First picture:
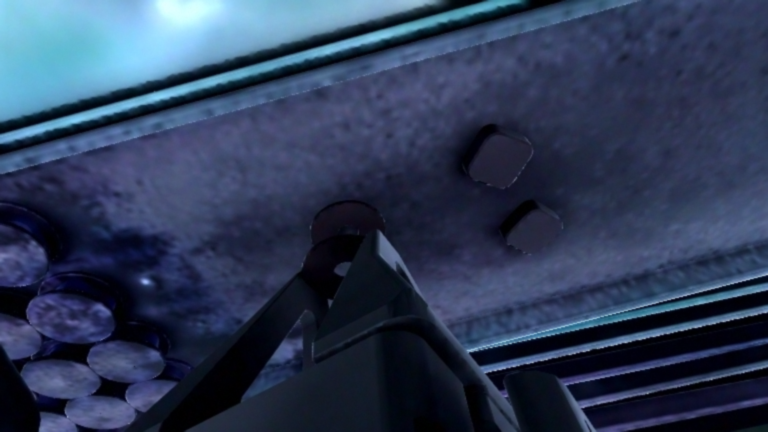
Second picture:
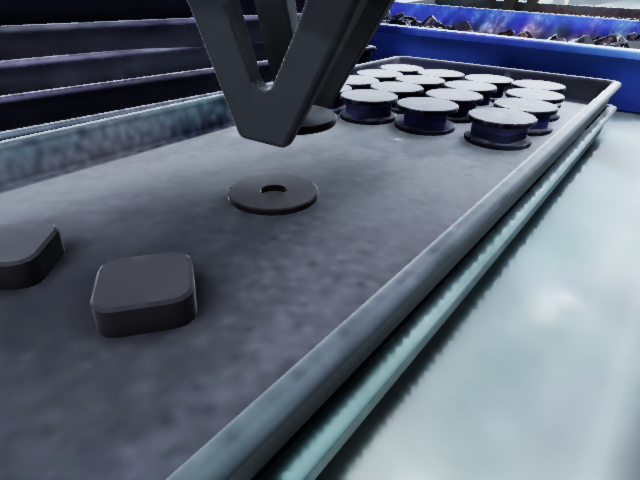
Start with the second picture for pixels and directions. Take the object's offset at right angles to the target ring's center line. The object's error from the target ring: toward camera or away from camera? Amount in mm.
Toward camera, 2.7 mm.
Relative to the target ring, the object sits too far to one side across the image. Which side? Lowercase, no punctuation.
right
